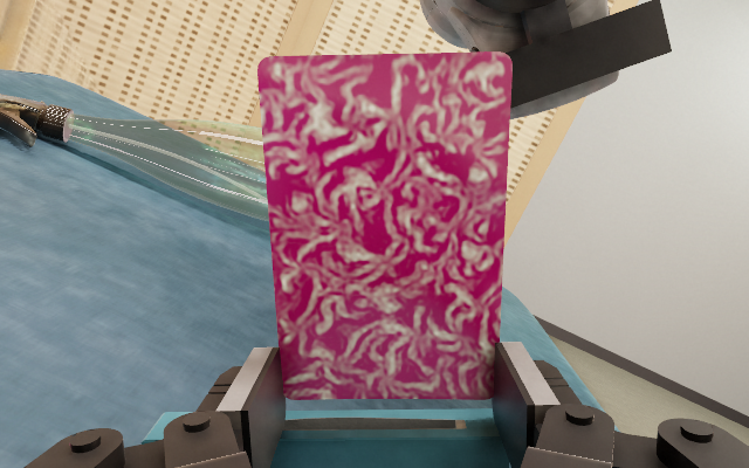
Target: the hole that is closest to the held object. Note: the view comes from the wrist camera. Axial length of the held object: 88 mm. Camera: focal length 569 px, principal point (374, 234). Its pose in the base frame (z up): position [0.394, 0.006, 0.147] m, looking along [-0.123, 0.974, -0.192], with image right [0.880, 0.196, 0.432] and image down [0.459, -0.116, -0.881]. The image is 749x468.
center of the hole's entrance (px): (339, 423)
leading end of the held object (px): (389, 399)
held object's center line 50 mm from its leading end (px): (386, 218)
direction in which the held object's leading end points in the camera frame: [0.02, 0.96, 0.29]
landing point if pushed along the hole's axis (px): (389, 419)
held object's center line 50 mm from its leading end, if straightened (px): (385, 214)
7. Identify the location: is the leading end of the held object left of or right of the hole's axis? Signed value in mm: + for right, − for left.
13.5
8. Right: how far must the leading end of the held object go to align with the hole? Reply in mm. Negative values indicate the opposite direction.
-13.5
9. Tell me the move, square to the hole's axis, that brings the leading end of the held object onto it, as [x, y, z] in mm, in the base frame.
[-11.4, -4.0, -6.1]
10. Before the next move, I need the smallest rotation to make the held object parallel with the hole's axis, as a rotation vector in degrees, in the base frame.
[-4, -1, -2]
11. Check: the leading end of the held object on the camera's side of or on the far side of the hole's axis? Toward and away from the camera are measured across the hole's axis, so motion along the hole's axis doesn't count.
far side
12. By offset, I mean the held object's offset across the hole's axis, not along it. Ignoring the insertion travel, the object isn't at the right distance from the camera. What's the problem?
It's too far from the camera.
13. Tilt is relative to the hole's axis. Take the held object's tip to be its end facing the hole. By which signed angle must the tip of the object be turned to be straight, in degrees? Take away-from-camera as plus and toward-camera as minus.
-5°
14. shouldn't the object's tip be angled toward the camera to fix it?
yes
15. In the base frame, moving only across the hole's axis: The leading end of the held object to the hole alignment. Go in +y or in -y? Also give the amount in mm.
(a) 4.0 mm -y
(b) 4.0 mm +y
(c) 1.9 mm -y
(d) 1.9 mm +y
a
